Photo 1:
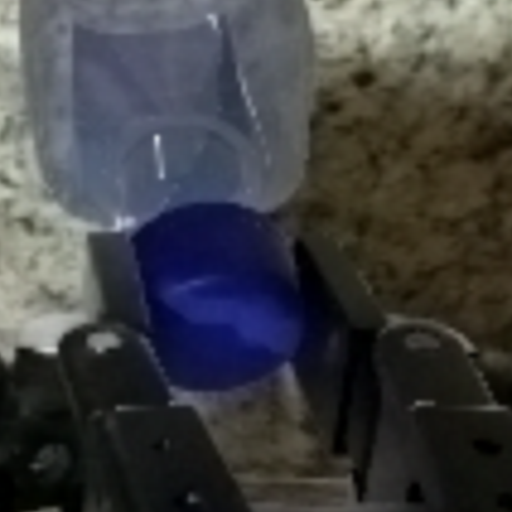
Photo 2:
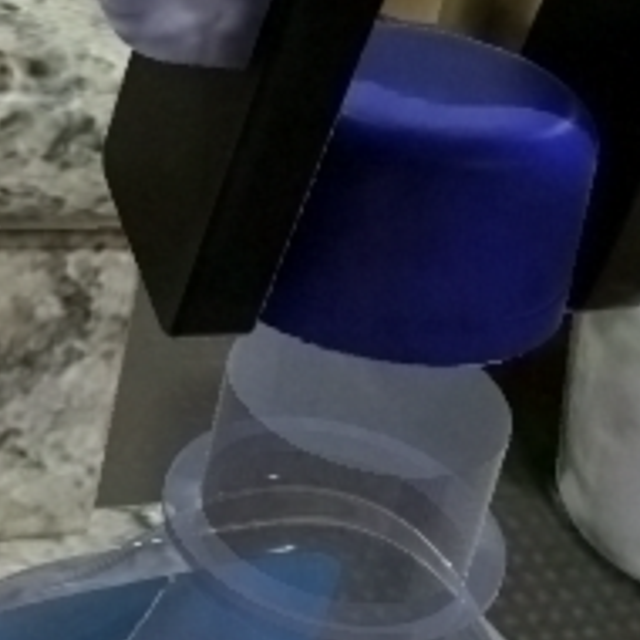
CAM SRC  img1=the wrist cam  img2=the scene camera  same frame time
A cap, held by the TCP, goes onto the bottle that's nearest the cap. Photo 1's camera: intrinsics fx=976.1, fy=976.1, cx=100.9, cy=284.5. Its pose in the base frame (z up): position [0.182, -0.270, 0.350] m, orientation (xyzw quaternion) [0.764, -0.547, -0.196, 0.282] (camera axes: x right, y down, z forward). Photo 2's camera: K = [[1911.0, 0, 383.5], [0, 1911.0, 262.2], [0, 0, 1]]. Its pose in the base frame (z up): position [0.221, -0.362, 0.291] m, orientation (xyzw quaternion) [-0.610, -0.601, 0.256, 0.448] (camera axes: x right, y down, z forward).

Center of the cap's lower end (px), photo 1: (204, 267)
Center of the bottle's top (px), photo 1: (187, 228)
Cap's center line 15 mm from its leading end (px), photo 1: (214, 328)
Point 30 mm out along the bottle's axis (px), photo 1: (201, 338)
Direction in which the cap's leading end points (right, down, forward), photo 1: [-0.04, -0.69, 0.72]
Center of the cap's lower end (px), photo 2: (383, 278)
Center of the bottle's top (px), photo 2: (371, 389)
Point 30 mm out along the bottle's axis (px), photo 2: (454, 82)
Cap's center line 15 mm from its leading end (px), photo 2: (415, 115)
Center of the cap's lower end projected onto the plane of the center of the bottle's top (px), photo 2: (352, 393)
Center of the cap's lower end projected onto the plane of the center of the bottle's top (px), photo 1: (198, 227)
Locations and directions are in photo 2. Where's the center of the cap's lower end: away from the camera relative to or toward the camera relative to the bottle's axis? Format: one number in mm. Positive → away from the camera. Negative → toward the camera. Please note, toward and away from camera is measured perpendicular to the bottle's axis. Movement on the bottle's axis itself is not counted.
-1
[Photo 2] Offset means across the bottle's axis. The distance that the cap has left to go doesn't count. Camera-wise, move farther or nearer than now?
Farther
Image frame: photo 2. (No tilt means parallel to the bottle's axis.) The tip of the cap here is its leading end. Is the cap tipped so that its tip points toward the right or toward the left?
Its tip points toward the right.
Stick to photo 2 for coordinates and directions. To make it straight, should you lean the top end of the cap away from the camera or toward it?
toward
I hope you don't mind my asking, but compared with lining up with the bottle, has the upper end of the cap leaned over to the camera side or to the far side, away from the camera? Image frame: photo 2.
Far side
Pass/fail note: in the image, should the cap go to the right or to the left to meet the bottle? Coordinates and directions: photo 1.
To the left
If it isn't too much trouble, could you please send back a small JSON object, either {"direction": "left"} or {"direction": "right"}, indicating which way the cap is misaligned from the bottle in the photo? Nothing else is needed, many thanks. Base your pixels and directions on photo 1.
{"direction": "right"}
